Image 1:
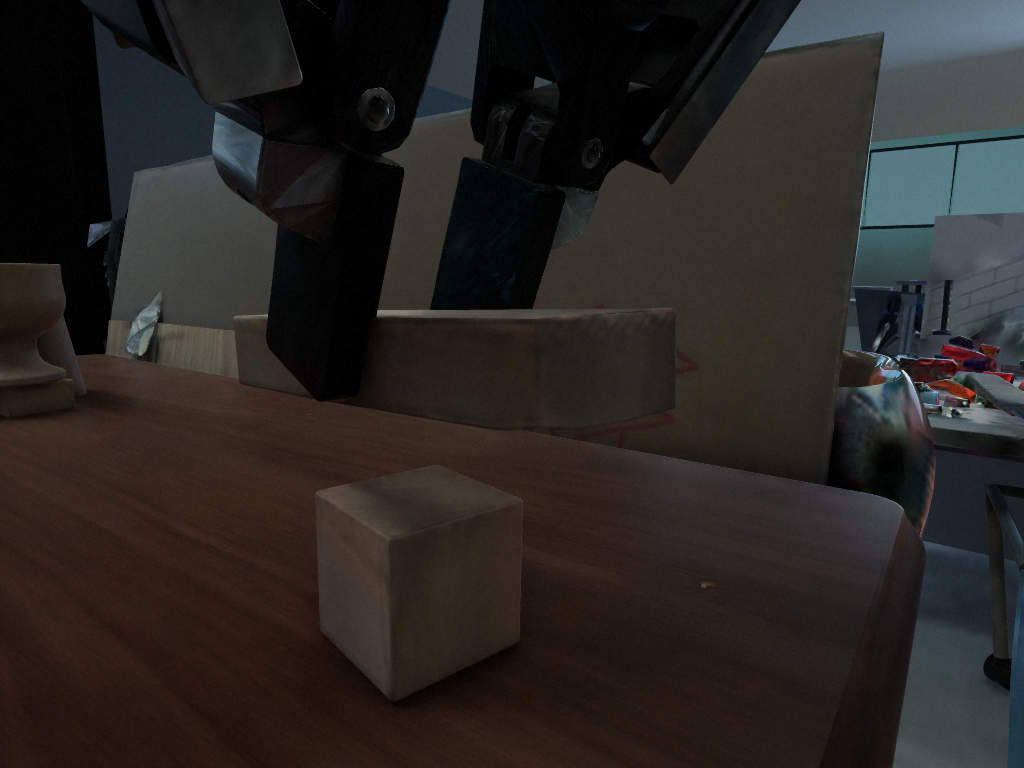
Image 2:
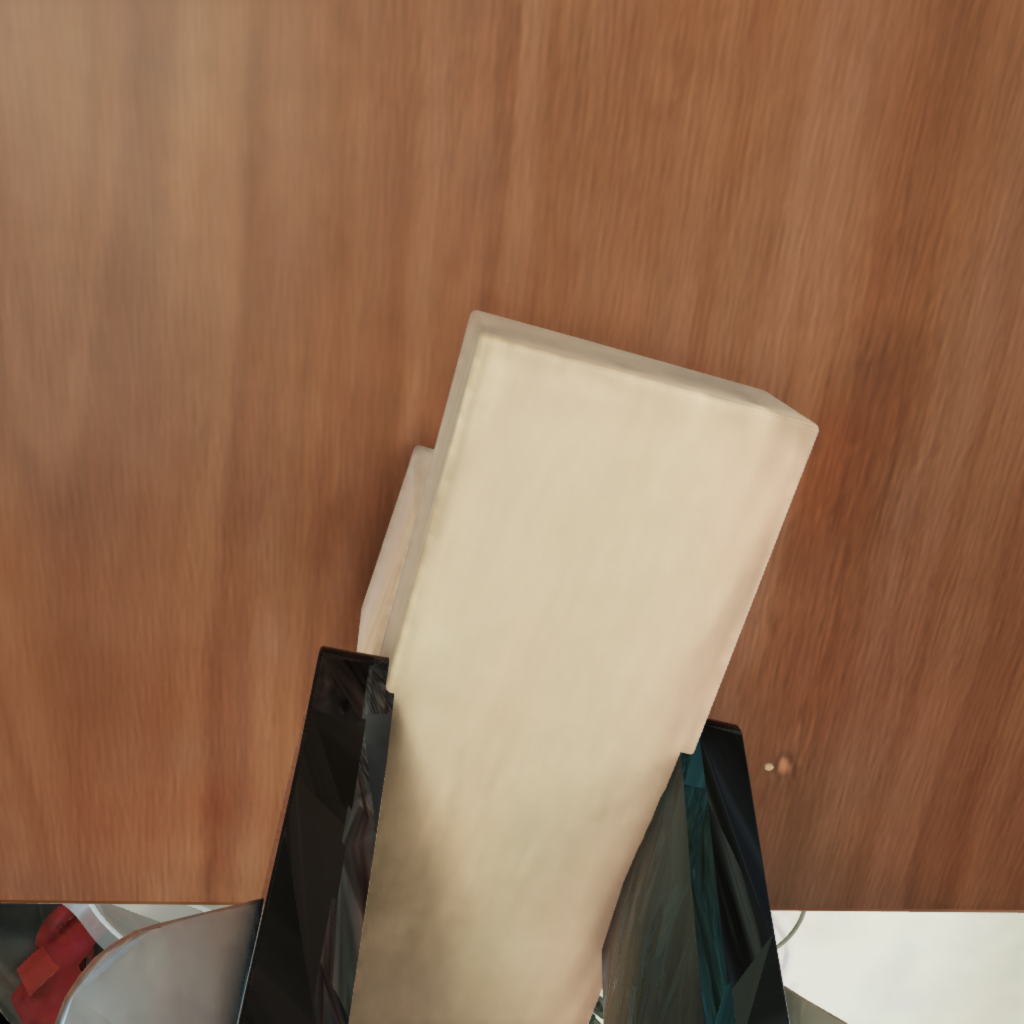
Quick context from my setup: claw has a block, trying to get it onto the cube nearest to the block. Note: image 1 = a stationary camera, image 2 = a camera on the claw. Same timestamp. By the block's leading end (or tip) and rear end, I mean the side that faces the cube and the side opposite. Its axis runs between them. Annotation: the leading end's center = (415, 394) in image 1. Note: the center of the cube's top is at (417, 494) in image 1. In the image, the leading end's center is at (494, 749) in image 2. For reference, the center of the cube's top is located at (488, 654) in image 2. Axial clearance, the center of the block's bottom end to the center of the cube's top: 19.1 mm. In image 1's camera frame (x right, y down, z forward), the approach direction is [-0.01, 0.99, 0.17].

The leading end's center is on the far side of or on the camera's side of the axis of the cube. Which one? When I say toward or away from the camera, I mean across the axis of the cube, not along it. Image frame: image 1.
camera's side
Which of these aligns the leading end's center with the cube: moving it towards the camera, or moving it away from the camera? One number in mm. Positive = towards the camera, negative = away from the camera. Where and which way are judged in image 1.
-0.7
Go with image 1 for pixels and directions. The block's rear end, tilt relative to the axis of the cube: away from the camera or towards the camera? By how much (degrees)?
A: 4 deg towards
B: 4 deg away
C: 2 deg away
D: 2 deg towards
C
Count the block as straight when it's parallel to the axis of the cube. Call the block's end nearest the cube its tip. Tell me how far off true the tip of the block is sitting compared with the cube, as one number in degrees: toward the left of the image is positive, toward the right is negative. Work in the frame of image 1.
-2°
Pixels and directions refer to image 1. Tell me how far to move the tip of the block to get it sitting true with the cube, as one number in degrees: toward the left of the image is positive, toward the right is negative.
2°
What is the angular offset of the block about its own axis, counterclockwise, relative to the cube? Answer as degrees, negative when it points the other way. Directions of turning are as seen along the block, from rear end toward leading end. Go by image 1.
3
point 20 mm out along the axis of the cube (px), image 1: (416, 389)
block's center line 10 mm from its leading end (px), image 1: (412, 339)
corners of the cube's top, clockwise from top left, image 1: (311, 489), (438, 462), (527, 498), (389, 539)
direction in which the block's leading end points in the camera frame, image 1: [0.03, 0.99, 0.14]
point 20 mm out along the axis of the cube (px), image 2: (500, 751)
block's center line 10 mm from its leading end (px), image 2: (501, 806)
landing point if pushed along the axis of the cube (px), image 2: (483, 657)
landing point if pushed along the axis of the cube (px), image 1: (417, 495)
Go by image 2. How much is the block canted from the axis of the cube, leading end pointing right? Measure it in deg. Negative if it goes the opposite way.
0
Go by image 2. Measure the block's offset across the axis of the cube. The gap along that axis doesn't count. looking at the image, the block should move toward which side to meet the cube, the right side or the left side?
the right side
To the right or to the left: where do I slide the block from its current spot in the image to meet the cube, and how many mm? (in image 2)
To the right, 0.6 mm
